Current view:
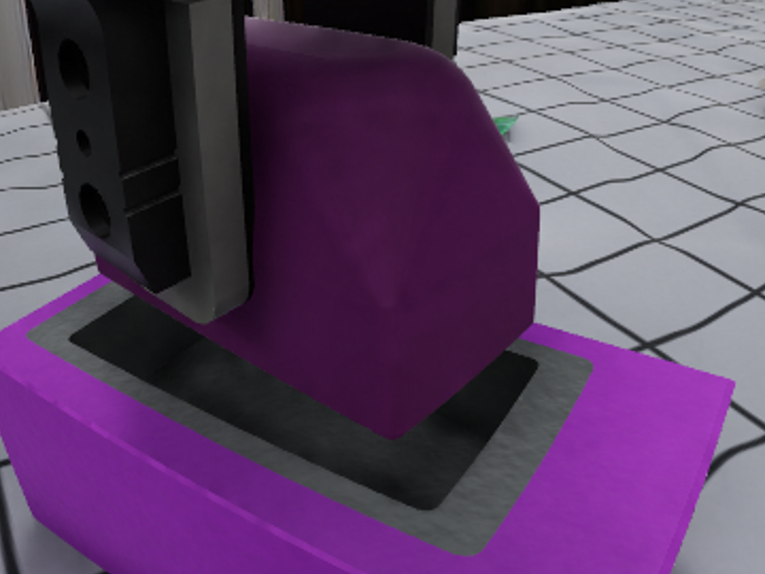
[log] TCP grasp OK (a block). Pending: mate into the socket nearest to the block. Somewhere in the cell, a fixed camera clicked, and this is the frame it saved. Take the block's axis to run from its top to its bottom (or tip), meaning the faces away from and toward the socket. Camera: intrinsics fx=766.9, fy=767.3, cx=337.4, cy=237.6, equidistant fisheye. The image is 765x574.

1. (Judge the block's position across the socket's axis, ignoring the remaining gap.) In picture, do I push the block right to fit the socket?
No
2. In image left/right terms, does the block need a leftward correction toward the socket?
Yes
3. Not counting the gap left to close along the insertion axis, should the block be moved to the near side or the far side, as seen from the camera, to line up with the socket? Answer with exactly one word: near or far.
near
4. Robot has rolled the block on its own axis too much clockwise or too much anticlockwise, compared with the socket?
clockwise
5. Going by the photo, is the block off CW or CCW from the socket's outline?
It's off 8° CW.
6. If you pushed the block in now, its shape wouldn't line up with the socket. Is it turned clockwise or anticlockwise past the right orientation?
It's turned clockwise past it.
